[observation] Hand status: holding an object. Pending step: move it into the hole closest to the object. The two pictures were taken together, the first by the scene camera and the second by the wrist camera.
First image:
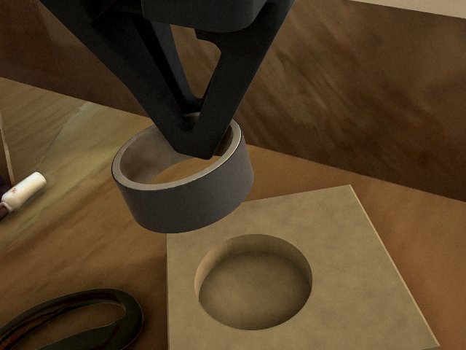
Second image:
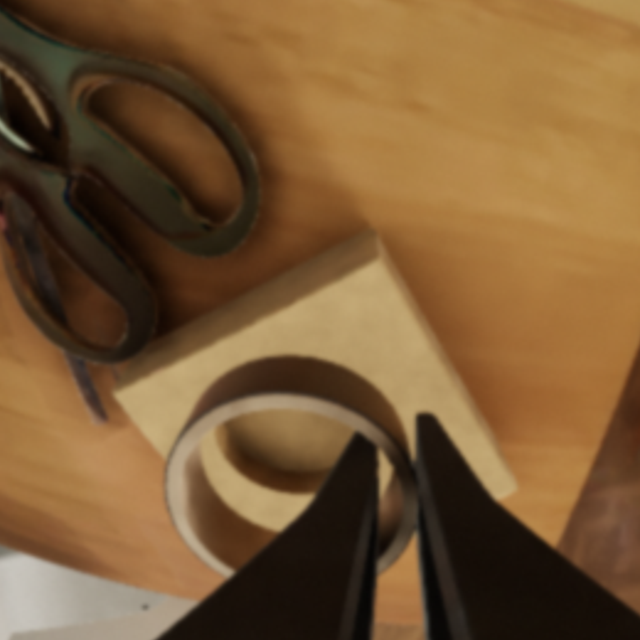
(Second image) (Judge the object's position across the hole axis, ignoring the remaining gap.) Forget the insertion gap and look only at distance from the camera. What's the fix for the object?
Move it away from the camera.

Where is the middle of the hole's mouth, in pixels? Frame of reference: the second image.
[296, 432]

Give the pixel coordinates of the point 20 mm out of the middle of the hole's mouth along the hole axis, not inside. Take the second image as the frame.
[293, 479]

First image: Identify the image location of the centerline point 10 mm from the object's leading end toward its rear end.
[183, 165]

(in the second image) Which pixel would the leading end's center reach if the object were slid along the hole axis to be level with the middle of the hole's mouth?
[302, 366]

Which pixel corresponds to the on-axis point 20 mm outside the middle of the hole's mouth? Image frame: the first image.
[249, 241]

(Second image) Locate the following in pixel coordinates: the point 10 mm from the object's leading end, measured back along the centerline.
[293, 483]

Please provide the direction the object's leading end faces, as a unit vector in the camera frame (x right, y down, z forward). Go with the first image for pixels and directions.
[0.24, 0.78, 0.58]

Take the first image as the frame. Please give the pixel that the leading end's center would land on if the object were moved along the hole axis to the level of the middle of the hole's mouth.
[206, 259]

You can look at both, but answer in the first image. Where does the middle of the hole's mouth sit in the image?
[252, 277]

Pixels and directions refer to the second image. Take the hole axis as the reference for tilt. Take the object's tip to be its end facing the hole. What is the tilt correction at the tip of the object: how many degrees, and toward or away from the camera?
8° toward the camera

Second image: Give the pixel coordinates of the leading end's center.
[296, 457]

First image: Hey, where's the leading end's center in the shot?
[191, 188]

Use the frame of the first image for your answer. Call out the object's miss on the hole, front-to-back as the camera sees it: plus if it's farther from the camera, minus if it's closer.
+12.3 mm
